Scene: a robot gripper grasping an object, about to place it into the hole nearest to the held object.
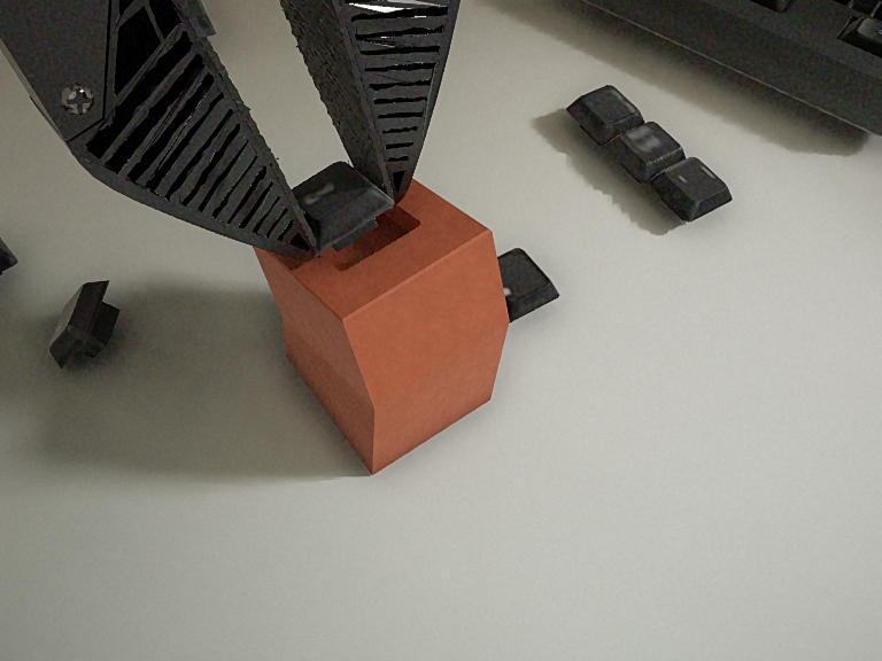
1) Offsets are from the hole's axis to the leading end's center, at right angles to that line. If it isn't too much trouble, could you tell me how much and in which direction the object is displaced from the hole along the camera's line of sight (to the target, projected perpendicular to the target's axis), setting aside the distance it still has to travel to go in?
1.0 mm toward the camera
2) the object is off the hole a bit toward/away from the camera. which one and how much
toward, 1.0 mm
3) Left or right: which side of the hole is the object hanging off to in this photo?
left
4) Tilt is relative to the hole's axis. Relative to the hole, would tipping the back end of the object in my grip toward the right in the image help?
Yes
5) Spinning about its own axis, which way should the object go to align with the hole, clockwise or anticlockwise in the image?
It should go anticlockwise.
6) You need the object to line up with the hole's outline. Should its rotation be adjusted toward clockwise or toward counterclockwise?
It should be adjusted toward counterclockwise.
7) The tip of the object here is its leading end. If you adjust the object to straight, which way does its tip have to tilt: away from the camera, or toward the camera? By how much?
Toward the camera, 3 degrees
